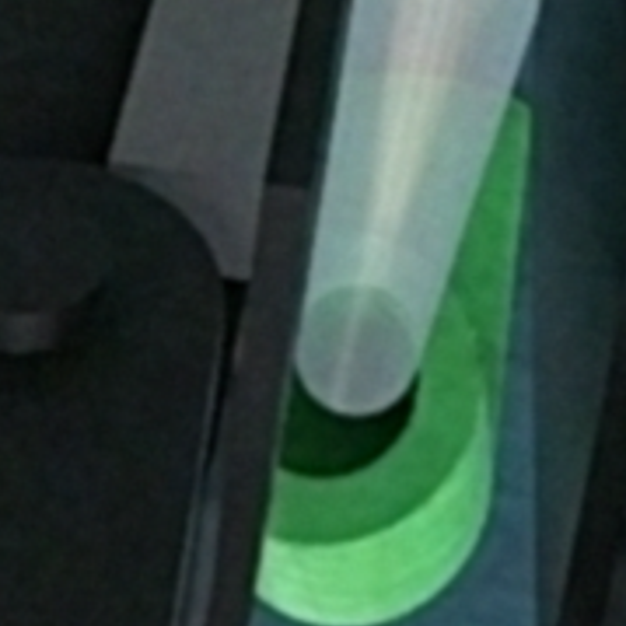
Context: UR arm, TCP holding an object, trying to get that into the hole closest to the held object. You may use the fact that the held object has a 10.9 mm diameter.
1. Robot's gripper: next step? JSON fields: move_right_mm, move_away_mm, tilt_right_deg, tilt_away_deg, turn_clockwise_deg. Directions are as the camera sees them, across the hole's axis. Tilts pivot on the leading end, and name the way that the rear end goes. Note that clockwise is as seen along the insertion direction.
{"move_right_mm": -3.3, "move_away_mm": -0.7, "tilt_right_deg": -5, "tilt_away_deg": 8, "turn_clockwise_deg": 0}
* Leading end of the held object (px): (357, 348)
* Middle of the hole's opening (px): (326, 381)
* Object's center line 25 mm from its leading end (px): (371, 288)
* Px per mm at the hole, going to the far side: 11.4
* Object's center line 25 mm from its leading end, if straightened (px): (336, 253)
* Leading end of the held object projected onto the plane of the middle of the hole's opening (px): (360, 363)
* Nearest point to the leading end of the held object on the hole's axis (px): (322, 366)
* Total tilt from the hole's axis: 9.0°
